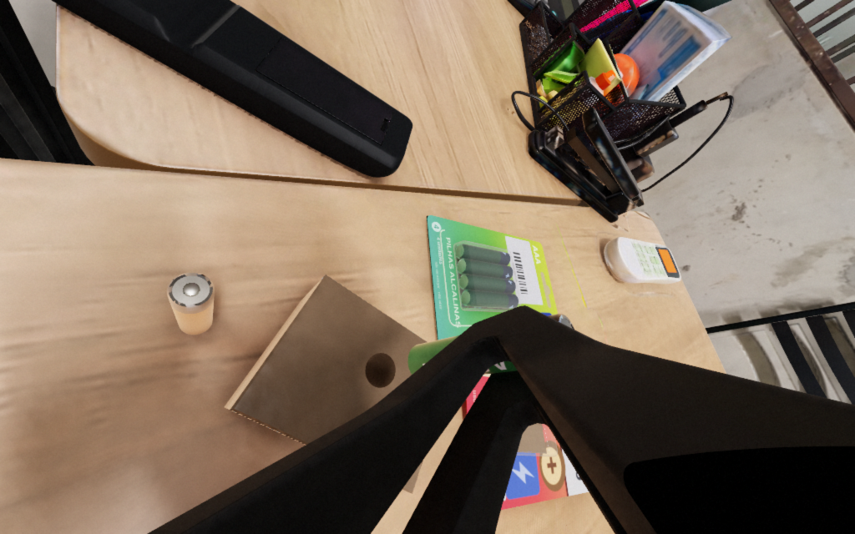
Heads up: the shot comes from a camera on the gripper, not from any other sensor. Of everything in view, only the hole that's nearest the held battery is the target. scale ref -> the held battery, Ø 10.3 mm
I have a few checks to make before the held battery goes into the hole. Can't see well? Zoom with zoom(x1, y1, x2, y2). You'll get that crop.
zoom(330, 310, 450, 430)
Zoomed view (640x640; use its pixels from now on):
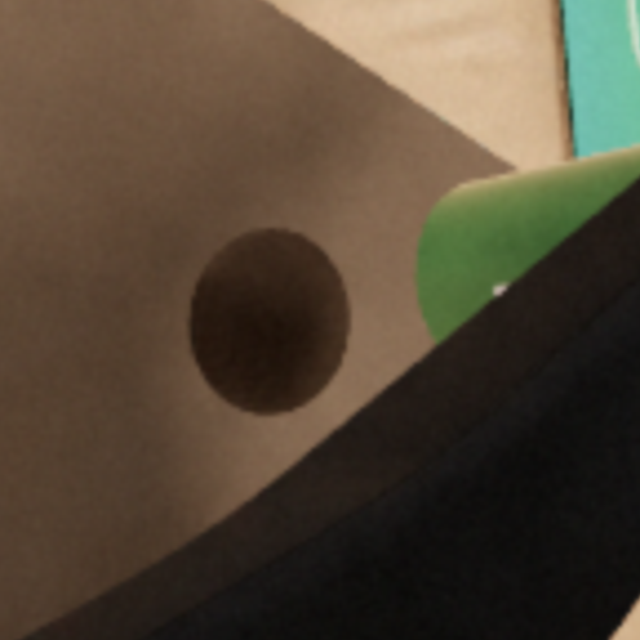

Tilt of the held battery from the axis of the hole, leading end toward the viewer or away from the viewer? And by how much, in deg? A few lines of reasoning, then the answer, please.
Leading end at [478, 280]
10 mm back along its center line: [615, 257]
If it were straight, that would be at [584, 261]
The difference has a component of 34.2 px away from the viewer
At about 15.83 px/mm, that's 34.2 / 15.83 = 2.2 mm
Its back end leans asin(2.2 / 10) = 13° that way, so its leading end points toward the viewer
=> Toward, 13°

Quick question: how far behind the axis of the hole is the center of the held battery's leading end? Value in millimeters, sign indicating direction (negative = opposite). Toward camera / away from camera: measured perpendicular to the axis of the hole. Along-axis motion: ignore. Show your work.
Leading end at [478, 280], hole at [272, 319]
Gap along the axis ≈ 26.3 mm
Pushed straight in, it lands at [269, 317]
Its miss has a component of 2.4 px toward the viewer
Scale that way ≈ 13.68 px/mm
Offset = 2.4 / 13.68 = 0.2 mm
=> -0.2
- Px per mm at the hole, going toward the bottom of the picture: 15.7
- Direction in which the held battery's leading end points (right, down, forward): [-0.72, 0.31, 0.62]
